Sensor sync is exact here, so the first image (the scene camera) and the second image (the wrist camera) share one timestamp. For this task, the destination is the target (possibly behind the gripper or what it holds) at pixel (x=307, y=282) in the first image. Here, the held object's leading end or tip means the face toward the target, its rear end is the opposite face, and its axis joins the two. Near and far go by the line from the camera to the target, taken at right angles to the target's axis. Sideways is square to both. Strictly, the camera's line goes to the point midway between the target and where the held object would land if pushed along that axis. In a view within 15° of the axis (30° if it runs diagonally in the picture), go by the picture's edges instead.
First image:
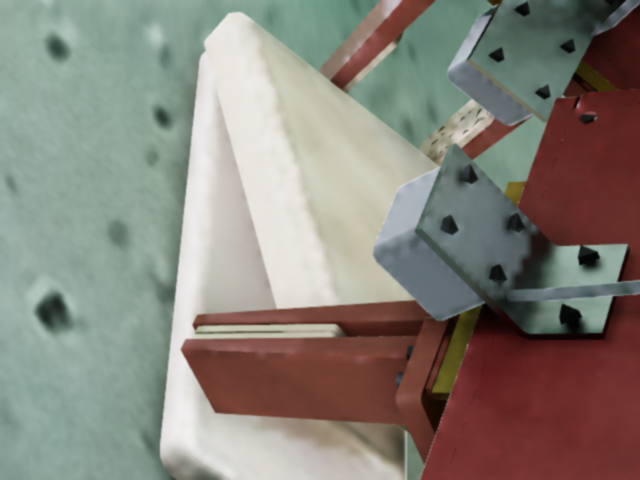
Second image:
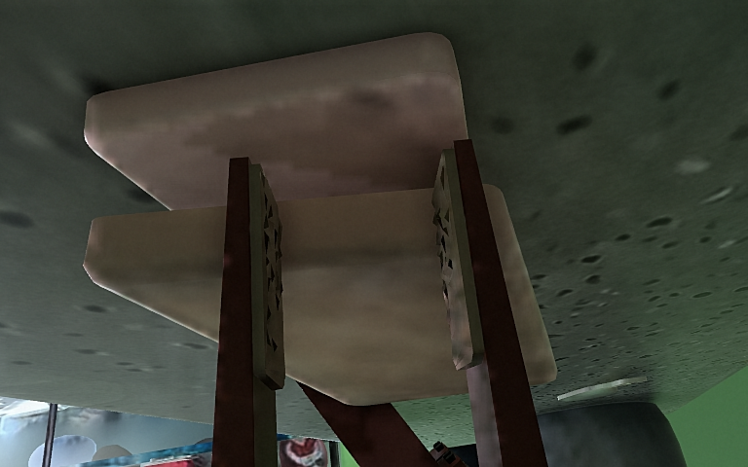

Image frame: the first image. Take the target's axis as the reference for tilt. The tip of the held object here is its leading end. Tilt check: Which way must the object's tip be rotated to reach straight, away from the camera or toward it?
The tip must be rotated 7° away from the camera.

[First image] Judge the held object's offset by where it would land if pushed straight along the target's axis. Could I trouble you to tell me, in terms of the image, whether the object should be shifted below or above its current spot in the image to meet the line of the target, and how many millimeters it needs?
Above, 4 mm

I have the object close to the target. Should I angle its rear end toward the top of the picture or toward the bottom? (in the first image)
Bottom

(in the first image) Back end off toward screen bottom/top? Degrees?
Toward screen top, 4°

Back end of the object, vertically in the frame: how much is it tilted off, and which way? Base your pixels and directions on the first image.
4°, up

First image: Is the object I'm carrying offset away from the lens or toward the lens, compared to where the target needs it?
It's offset away from the lens.

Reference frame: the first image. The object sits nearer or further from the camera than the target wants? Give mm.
Further, 2 mm.
